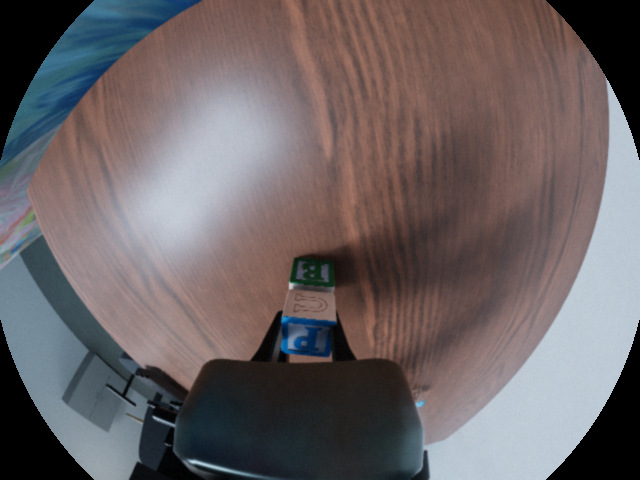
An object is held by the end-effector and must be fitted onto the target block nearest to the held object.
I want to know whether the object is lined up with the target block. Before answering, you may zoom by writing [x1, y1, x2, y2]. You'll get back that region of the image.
[270, 250, 380, 360]
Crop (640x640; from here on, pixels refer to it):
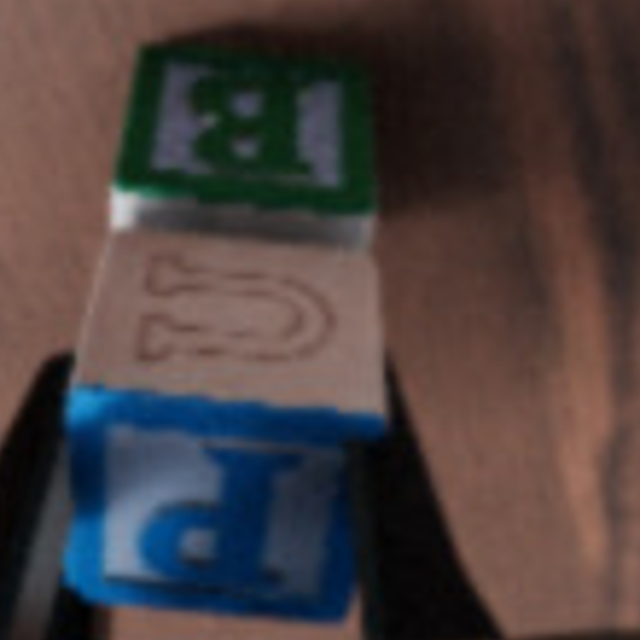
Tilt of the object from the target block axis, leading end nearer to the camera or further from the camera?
Further
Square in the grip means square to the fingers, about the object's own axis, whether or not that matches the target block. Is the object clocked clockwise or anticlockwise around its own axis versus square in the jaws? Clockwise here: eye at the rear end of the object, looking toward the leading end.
Clockwise
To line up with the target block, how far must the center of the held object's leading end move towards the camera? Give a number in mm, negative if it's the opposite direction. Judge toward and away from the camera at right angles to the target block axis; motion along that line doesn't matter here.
3.0
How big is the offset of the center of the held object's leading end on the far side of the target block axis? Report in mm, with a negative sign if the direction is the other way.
3.0
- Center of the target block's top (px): (233, 294)
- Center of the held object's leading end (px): (231, 342)
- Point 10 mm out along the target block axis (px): (229, 355)
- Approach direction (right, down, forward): [0.02, -0.49, 0.87]
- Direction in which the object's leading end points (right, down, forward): [0.01, -0.33, 0.94]
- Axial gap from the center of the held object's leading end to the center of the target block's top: 5.1 mm
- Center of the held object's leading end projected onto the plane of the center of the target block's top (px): (233, 312)
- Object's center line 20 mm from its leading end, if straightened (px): (222, 475)
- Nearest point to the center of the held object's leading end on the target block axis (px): (231, 325)
